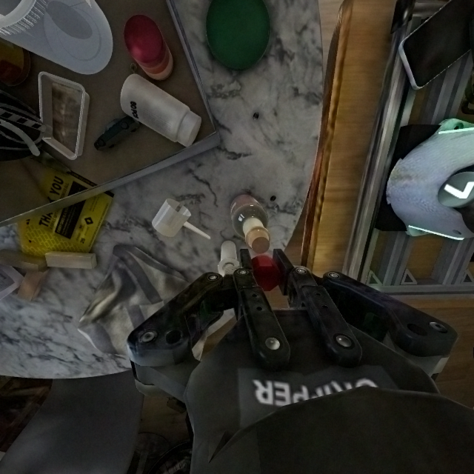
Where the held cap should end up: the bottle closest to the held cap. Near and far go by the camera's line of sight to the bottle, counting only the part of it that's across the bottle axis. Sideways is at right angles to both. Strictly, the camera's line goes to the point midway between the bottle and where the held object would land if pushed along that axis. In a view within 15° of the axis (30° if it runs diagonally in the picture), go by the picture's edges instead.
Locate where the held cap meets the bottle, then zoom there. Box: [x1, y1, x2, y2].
[220, 220, 320, 320]
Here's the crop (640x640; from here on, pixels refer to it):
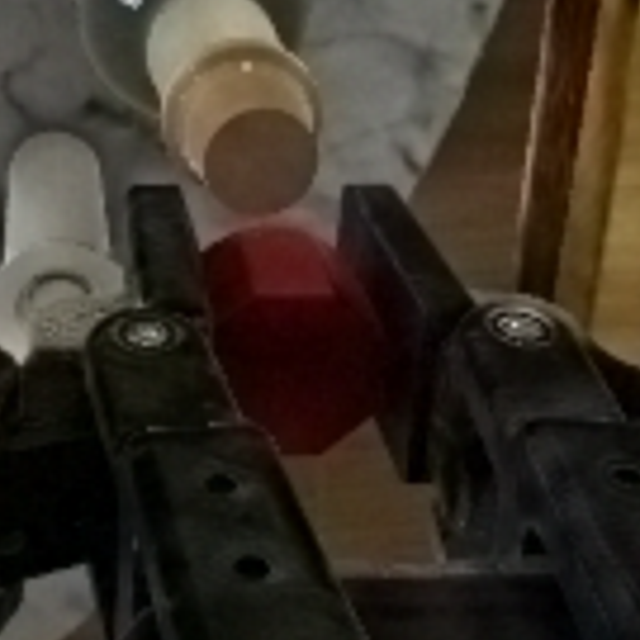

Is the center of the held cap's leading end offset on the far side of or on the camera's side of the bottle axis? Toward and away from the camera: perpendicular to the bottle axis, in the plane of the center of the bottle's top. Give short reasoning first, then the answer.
Leading end at (265, 307), bottle at (261, 163)
Gap along the axis ≈ 34.4 mm
Pushed straight on, it lands at (226, 197)
Its miss has a component of 19.1 px away from the camera
Scale that way ≈ 6.04 px/mm
Offset = 19.1 / 6.04 = 3.2 mm
Answer: far side

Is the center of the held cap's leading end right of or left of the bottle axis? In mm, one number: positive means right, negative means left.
-6.8

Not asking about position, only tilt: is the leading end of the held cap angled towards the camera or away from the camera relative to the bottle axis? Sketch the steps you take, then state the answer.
Leading end at (265, 307)
10 mm back along its center line: (280, 354)
If it were straight, that would be at (280, 348)
The difference has a component of 5.9 px away from the camera
At about 7.3 px/mm, that's 5.9 / 7.3 = 0.8 mm
Its back end leans asin(0.8 / 10) = 5° that way, so its leading end points towards the camera
Answer: towards

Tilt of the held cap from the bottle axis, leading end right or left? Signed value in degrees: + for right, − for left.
2
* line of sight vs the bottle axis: 24°
